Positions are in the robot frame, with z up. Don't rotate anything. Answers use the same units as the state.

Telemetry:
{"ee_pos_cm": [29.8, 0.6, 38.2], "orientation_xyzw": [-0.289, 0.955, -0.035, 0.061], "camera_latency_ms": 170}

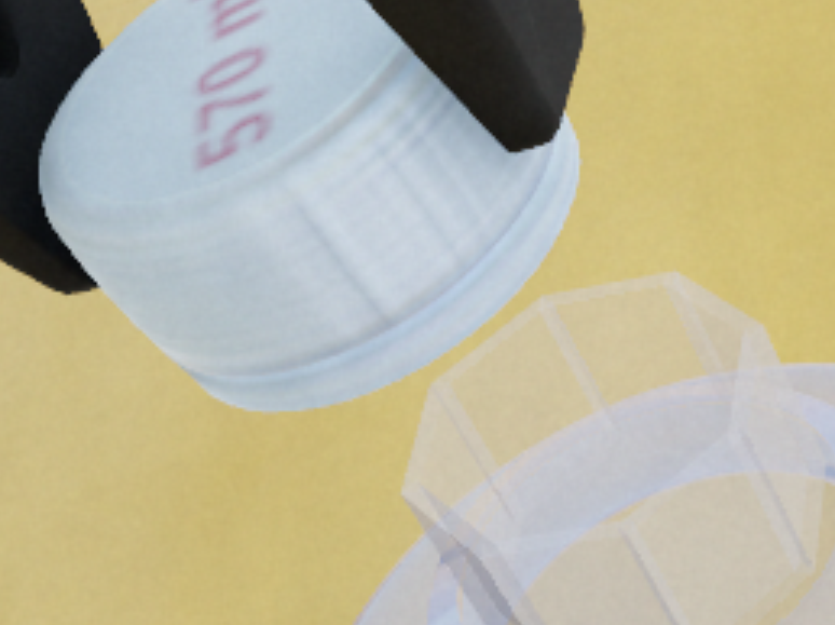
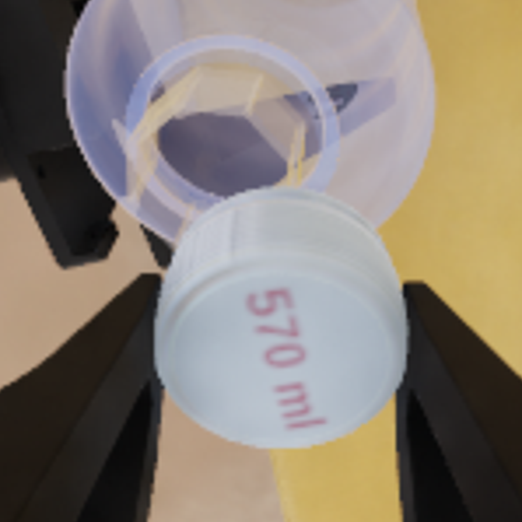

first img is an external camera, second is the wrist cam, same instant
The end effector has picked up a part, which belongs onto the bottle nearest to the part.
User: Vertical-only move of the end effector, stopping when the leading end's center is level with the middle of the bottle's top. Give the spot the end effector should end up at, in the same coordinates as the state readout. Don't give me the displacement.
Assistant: [29.8, 0.6, 37.2]
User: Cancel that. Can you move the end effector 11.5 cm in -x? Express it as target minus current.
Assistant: [-11.5, 0.0, 0.0]
